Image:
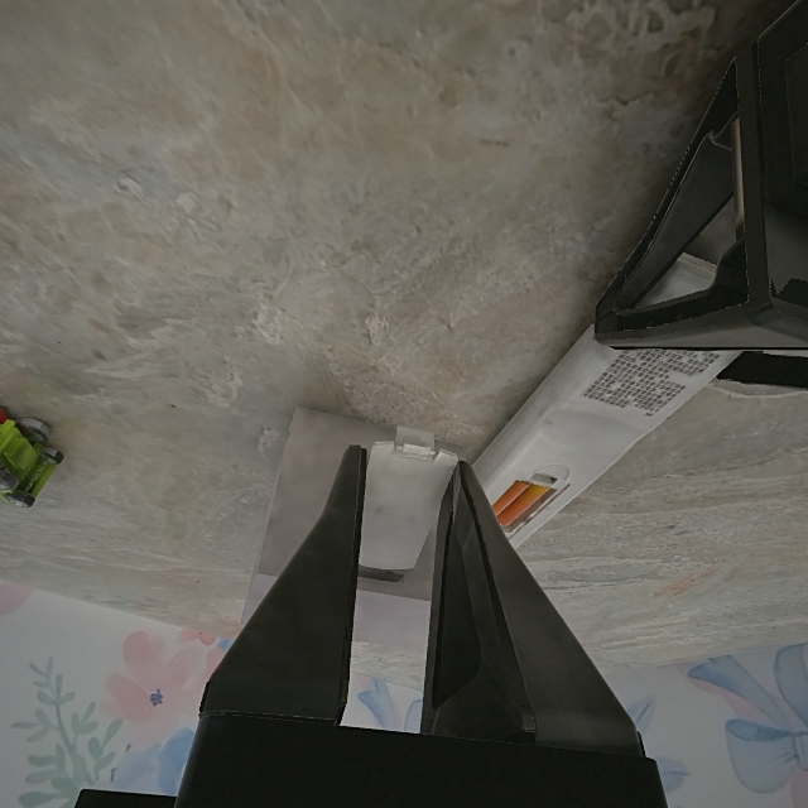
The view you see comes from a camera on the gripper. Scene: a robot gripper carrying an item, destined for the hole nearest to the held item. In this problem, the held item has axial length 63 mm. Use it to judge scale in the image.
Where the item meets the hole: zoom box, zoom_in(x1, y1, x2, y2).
zoom_in(300, 410, 530, 640)
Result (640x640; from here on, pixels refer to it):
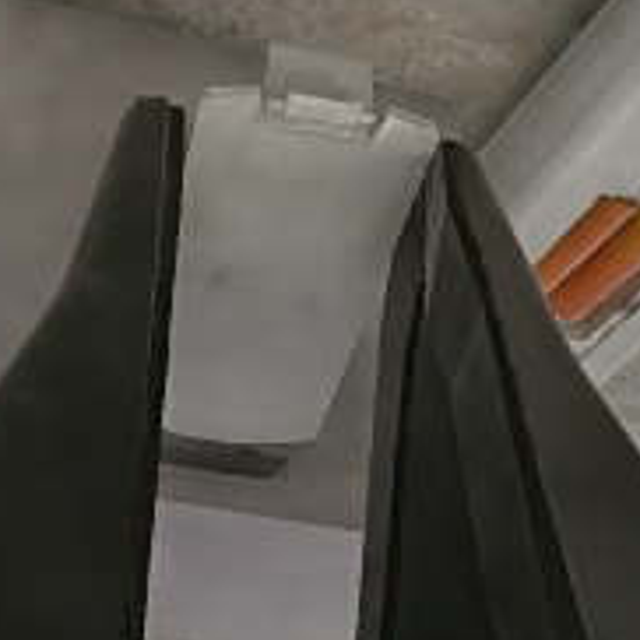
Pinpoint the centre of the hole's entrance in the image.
(197, 453)
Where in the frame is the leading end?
(218, 432)
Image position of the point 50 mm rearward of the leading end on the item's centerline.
(299, 178)
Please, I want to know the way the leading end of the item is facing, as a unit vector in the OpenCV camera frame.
[-0.20, 0.74, 0.64]
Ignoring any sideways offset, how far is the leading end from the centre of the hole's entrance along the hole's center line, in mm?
11.8 mm
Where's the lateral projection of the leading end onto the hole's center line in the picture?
(222, 420)
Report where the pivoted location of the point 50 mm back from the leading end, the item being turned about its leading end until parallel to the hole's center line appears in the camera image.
(361, 249)
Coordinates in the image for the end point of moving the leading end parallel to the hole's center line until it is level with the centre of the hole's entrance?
(192, 465)
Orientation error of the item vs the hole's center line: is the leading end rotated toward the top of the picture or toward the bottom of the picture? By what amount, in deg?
Down, 9°
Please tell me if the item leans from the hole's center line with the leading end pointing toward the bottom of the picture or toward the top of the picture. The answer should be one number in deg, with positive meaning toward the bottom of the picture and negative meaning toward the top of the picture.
9
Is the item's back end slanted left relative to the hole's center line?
Yes
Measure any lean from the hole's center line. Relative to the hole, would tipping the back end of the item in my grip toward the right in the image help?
Yes
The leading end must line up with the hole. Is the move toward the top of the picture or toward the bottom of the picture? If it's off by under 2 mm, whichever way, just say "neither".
neither
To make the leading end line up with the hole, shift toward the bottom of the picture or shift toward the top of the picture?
Up
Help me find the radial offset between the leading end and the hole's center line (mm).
1.7 mm
